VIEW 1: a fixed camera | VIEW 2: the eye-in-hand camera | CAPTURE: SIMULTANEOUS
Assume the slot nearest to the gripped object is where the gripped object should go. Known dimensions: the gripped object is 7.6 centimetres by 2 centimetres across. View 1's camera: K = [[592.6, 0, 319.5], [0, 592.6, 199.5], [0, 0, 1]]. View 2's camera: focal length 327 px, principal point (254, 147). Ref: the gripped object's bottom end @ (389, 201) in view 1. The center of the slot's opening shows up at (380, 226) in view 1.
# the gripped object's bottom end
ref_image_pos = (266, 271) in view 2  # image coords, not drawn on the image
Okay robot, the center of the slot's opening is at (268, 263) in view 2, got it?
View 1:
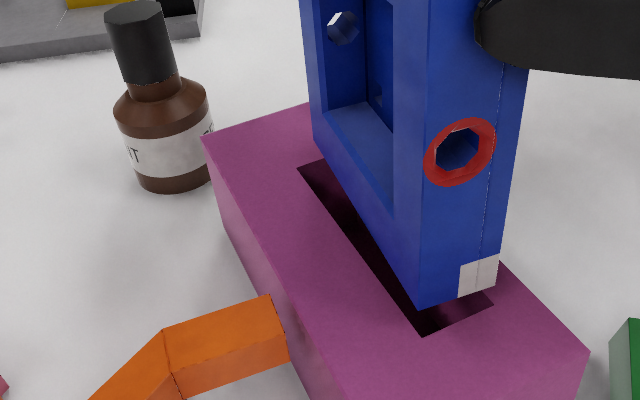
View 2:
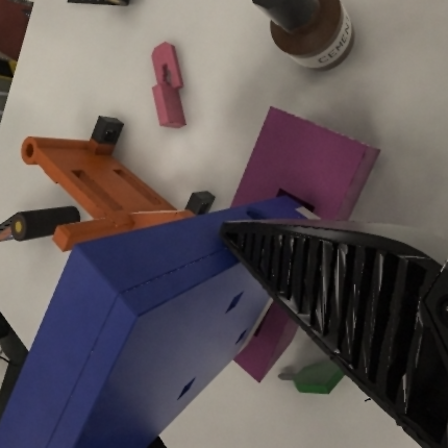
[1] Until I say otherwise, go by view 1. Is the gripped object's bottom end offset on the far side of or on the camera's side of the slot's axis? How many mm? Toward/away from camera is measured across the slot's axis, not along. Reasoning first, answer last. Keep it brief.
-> View 1: leading end at (389, 201), slot at (380, 226)
View 2: leading end at (266, 271), slot at (268, 263)
Let g be the gap along the axis, d the offset away from view 1's camera, and s the offset to the right in view 1
s ≈ 2.8 mm
In view 1 it looks 6.8 mm out along the axis: 0.73 g + 0.68 d - 0.01 s = 6.8
In view 2 it looks 2.6 mm out along the axis: 0.5 g - 0.86 d - 0.04 s = 2.6
Solving: g = 8.0 mm, d = 1.5 mm
Answer: Far side, 1.5 mm

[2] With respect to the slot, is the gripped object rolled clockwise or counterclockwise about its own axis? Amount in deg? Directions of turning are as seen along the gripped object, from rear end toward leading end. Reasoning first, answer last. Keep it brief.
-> Across its leading end, its midline runs from (356, 211) to (422, 191)
Matched to the slot, that would run from (357, 213) to (420, 189)
So it's rolled about 6° clockwise
Answer: Clockwise, 6°
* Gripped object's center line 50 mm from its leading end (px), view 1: (388, 31)
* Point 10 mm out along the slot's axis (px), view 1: (379, 199)
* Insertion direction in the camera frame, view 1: [0.09, 0.76, 0.64]
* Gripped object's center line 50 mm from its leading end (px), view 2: (206, 311)
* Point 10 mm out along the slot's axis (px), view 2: (259, 268)
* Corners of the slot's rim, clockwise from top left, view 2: (279, 187), (315, 206), (256, 337), (226, 313)
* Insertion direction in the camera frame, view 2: [0.47, 0.05, 0.88]
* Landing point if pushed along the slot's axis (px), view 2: (273, 266)
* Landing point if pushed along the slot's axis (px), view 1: (390, 222)
